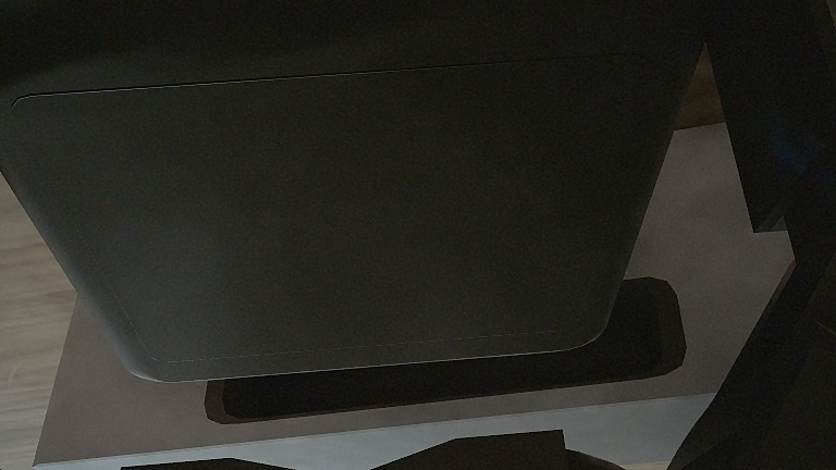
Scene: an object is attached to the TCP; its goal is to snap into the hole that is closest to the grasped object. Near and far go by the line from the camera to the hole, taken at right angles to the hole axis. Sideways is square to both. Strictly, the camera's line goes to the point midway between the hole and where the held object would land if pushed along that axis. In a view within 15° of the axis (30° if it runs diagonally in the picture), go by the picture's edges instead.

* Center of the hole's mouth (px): [431, 352]
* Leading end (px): [367, 333]
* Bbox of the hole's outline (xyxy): [218, 280, 668, 422]
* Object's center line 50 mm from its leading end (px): [348, 163]
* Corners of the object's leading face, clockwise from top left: [160, 314], [567, 282], [581, 353], [154, 388]
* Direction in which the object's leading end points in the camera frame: [0.01, 0.55, 0.83]
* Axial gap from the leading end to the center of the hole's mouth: 13.0 mm
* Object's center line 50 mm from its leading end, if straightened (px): [258, 162]

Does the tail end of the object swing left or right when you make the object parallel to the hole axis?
Left

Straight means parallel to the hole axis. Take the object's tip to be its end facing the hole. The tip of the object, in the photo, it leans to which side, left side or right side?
left

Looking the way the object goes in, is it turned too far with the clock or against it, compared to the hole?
Against it

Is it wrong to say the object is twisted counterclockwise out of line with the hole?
No

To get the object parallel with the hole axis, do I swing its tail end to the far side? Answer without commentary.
Yes

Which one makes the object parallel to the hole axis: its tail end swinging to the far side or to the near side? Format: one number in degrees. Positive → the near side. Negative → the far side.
-9
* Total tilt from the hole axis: 15°
